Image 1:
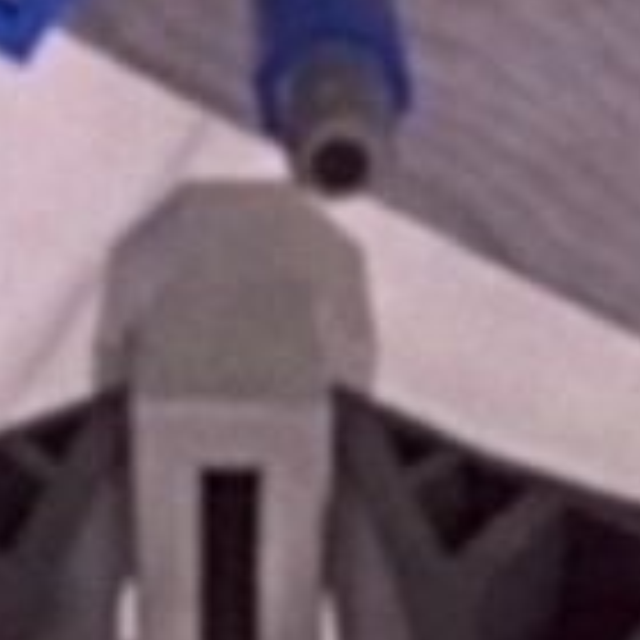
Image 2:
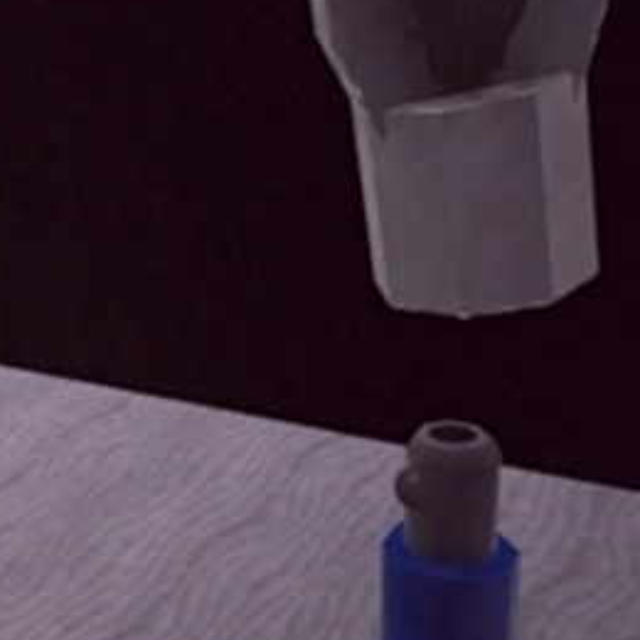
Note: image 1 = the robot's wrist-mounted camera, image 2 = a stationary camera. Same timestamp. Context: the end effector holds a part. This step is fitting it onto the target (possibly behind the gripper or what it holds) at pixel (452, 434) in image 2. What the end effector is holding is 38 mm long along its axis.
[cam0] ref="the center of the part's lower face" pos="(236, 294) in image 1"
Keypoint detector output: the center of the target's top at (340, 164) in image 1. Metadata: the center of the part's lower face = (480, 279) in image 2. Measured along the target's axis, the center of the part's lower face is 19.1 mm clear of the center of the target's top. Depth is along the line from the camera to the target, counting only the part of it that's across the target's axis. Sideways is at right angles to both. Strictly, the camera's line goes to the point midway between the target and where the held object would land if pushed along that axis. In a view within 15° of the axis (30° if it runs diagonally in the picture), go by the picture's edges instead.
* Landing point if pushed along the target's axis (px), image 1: (237, 166)
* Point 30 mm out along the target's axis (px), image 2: (461, 142)

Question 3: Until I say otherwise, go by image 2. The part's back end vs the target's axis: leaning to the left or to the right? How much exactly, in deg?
6 deg left

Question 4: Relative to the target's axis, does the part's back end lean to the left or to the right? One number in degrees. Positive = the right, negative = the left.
-6

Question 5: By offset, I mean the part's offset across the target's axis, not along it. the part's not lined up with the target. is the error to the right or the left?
to the right
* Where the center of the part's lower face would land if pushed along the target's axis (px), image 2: (474, 469)

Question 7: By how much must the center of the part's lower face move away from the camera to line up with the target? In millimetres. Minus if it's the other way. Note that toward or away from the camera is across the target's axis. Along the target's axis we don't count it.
+7

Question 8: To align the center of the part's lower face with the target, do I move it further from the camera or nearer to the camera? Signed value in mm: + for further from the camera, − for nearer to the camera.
+7
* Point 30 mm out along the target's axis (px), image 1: (360, 380)

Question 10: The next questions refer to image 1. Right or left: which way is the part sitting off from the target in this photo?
left
